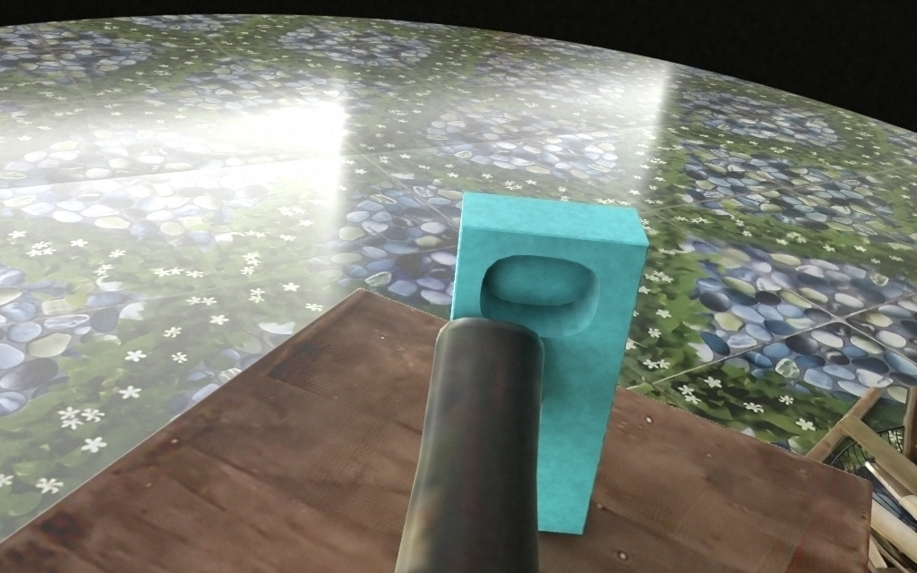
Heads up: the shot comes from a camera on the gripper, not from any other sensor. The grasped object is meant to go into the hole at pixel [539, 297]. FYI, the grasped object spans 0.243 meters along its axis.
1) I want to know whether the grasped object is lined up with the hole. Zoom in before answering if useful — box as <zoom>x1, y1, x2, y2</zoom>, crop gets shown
<zoom>280, 123, 730, 573</zoom>
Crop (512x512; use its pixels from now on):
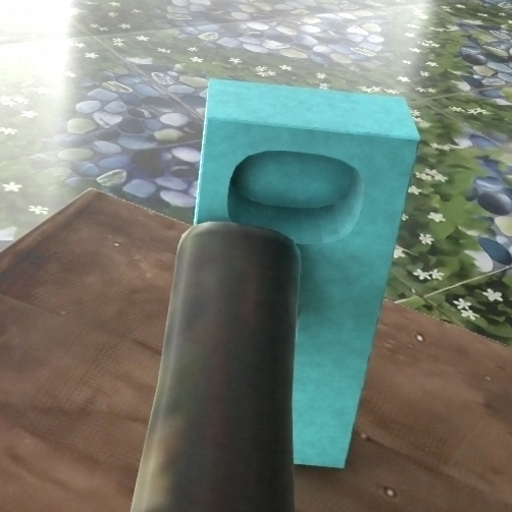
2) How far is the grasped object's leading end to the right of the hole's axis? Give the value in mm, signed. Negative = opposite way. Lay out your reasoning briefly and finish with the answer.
Leading end at (238, 260), hole at (295, 198)
Gap along the axis ≈ 2.8 mm
Pushed straight in, it lands at (238, 254)
Its miss has a component of 59.6 px to the left
Scale that way ≈ 4.29 px/mm
Offset = 59.6 / 4.29 = 13.9 mm
Answer: -13.9
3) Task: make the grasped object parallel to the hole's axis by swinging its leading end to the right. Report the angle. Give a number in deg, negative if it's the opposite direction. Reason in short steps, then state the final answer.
Leading end at (238, 260)
50 mm back along its center line: (224, 394)
If it were straight, that would be at (238, 406)
The difference has a component of 12.2 px to the left
At about 5.33 px/mm, that's 12.2 / 5.33 = 2.3 mm
Its back end leans asin(2.3 / 50) = 3° that way, so its leading end points to the right
Answer: -3
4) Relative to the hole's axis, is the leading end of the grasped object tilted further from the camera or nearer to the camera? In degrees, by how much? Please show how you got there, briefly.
If it were straight, the grasped object would be seen about 33° from end-on
It's seen about 30° from end-on
Its back end leans 33 - 30 = 3° nearer to the camera, so its leading end points further from the camera
Answer: further, 3 deg
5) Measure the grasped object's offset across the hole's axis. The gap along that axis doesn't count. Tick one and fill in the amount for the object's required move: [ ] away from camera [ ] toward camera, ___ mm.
Toward camera, 14.4 mm
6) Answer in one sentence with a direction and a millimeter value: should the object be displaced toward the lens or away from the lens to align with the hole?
It should be displaced 14.4 mm toward the lens.
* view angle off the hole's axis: 30 deg
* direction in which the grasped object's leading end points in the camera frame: [0.08, -0.43, 0.90]
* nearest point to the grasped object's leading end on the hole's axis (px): (295, 204)
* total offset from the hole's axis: 20.0 mm
